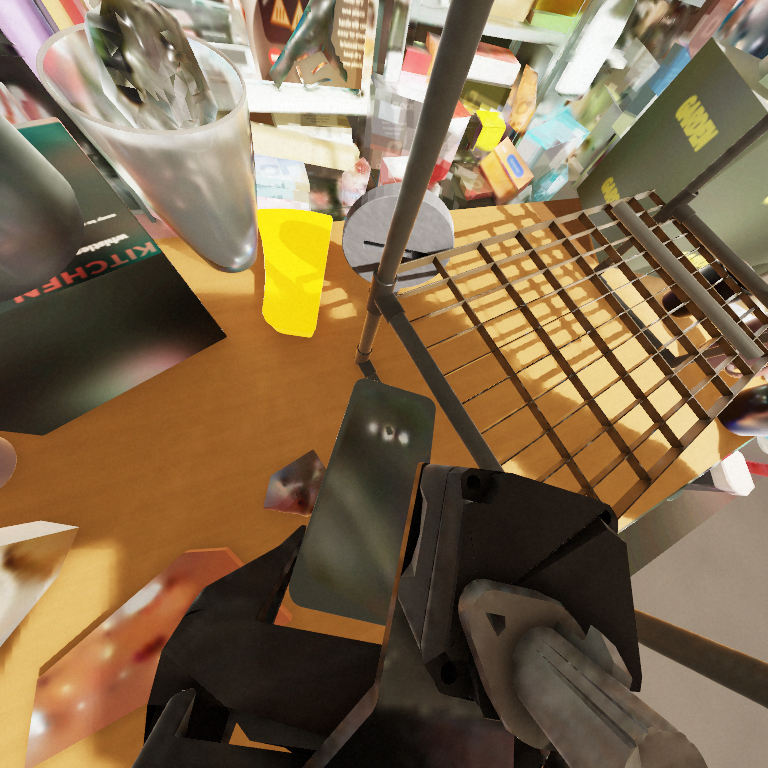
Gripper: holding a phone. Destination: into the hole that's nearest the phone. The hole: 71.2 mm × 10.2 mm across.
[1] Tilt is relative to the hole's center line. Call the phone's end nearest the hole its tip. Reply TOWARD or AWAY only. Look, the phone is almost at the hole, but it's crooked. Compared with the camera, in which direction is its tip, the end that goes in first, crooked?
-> AWAY
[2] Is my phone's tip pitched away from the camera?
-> Yes.
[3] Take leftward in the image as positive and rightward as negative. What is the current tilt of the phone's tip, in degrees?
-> -9.1°
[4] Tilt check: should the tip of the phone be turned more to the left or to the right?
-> left
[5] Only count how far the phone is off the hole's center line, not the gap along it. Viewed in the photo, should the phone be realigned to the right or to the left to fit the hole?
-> Left
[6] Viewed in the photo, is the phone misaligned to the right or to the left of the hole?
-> Right
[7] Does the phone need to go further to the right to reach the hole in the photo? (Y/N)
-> N
